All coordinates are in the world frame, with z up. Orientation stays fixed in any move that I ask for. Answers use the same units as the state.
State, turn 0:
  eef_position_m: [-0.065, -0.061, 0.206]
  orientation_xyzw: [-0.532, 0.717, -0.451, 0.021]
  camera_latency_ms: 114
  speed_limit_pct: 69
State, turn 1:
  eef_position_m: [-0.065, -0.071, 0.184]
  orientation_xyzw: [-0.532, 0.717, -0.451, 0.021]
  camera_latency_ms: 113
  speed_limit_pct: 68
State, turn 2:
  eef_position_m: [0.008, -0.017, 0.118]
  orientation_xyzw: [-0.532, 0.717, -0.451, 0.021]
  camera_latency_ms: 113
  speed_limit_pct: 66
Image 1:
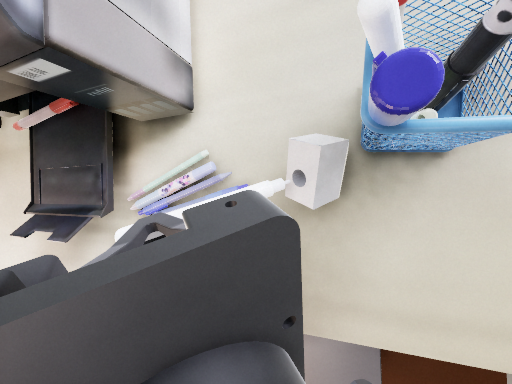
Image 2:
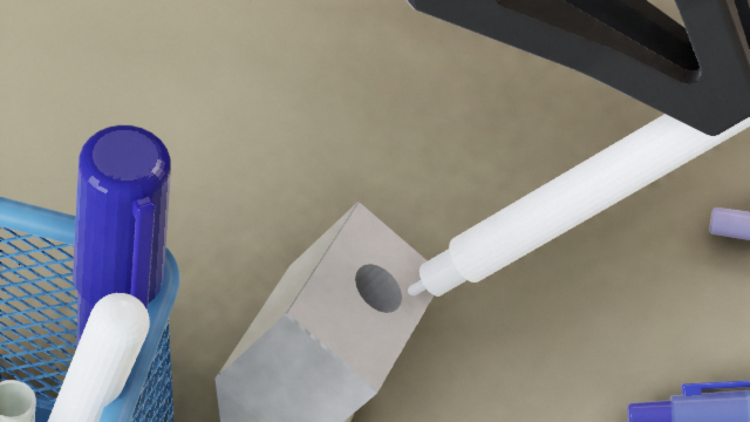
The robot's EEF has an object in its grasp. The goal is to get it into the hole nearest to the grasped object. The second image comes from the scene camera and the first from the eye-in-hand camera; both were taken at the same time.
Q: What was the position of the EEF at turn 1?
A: [-0.065, -0.071, 0.184]
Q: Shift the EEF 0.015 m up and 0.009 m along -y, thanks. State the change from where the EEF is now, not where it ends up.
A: [0.000, -0.009, 0.015]
